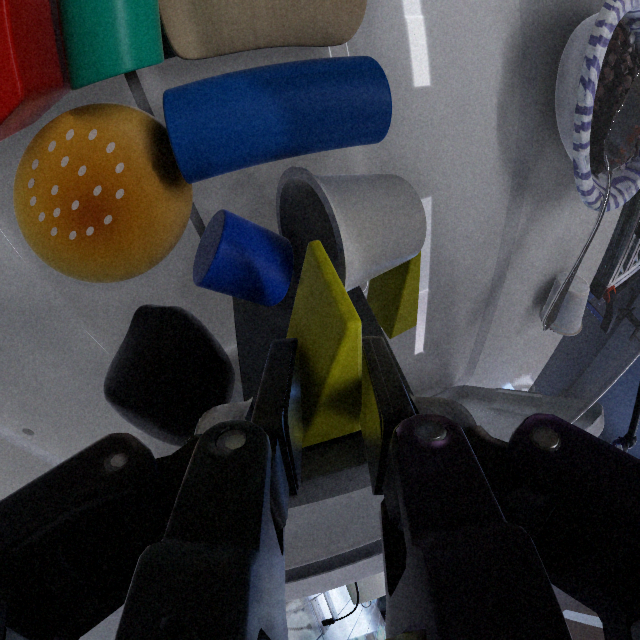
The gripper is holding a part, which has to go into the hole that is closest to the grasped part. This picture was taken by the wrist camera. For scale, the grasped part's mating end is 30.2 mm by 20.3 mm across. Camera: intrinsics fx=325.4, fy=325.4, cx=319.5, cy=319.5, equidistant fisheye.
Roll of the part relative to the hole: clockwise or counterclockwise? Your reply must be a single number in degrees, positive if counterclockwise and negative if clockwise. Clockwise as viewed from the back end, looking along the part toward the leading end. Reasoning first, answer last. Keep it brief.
Across its leading end, its midline runs from (287, 407) to (347, 389)
Matched to the hole, that would run from (287, 406) to (347, 390)
So it's rolled about 1° counterclockwise
So: 1
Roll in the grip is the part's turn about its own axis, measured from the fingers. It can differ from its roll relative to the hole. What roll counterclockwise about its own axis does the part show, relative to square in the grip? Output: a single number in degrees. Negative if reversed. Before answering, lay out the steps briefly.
Across its leading end, its midline runs from (287, 407) to (347, 389)
Square in the fingers, that would run from (286, 401) to (348, 395)
So it's rolled about 13° counterclockwise
So: 13
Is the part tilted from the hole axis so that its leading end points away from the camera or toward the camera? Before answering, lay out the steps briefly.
If it were straight, the part would be seen about 28° from end-on
It's seen about 30° from end-on
Its back end leans 30 - 28 = 2° away from the camera, so its leading end points toward the camera
So: toward
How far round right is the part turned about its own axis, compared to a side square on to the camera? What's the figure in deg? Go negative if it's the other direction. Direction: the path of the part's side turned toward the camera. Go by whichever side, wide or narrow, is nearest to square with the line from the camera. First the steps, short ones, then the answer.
Across its leading end, its midline runs from (287, 407) to (347, 389)
Square to the camera, that would run from (287, 406) to (347, 390)
So it's rolled about 2° right
So: 2
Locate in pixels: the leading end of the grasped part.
(317, 398)
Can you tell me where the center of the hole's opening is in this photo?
(325, 399)
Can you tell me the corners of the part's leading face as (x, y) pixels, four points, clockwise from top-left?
(278, 370), (333, 354), (362, 430), (298, 449)
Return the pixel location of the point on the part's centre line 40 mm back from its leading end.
(293, 309)
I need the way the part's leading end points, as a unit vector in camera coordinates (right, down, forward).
[0.13, 0.68, 0.73]
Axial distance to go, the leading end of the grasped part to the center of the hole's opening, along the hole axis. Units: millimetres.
1.5 mm
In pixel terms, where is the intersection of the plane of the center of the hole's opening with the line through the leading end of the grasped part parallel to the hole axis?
(318, 400)
